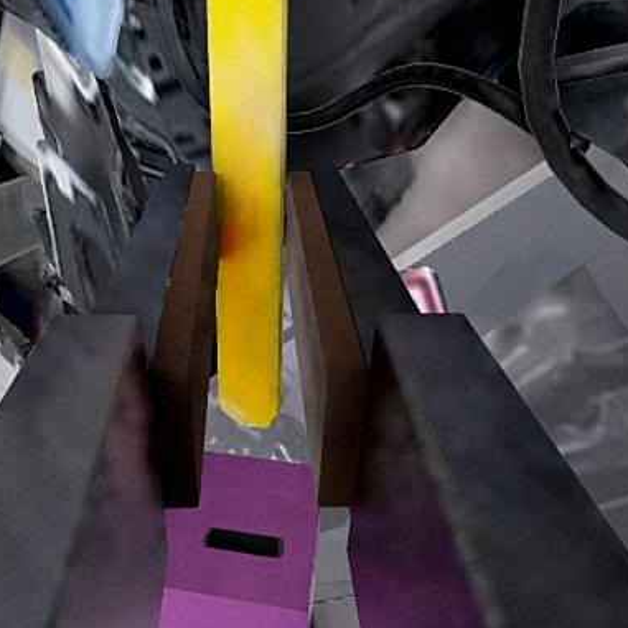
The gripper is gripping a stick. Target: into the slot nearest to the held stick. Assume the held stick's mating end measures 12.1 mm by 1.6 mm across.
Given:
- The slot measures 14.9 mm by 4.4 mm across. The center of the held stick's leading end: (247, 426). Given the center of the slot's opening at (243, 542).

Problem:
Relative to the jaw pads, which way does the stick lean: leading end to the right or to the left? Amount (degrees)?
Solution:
0 degrees
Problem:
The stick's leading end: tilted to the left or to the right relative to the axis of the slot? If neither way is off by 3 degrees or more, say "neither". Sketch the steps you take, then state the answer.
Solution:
Leading end at (247, 426)
50 mm back along its center line: (243, 155)
If it were straight, that would be at (238, 159)
The difference has a component of 5.4 px to the right
At about 7.34 px/mm, that's 5.4 / 7.34 = 0.7 mm
Its back end leans asin(0.7 / 50) = 1° that way, so its leading end points to the left
Final answer: neither
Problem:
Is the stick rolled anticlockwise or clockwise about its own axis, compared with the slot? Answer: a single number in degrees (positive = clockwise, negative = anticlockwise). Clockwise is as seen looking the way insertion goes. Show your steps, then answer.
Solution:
Across its leading end, its midline runs from (228, 419) to (267, 433)
Matched to the slot, that would run from (226, 423) to (269, 429)
So it's rolled about 15° clockwise
Final answer: 15
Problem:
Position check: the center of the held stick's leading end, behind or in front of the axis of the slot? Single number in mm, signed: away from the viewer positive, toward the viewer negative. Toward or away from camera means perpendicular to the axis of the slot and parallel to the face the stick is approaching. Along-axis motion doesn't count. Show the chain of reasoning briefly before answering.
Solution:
Leading end at (247, 426), slot at (243, 542)
Gap along the axis ≈ 28.6 mm
Pushed straight in, it lands at (251, 526)
Its miss has a component of 16.2 px away from the viewer
Scale that way ≈ 4.34 px/mm
Offset = 16.2 / 4.34 = 3.7 mm
Final answer: 3.7
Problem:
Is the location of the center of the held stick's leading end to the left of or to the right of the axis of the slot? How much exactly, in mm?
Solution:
1.6 mm right
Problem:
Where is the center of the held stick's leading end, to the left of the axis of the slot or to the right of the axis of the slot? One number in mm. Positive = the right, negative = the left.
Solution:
1.6
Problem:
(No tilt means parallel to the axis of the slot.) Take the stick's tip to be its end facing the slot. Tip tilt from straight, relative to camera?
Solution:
2° toward the camera.
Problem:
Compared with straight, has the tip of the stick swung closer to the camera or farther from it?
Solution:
closer
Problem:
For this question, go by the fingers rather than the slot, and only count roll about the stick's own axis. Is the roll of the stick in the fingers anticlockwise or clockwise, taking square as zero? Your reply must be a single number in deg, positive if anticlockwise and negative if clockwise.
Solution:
-27
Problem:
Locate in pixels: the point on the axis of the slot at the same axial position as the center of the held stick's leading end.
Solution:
(239, 442)
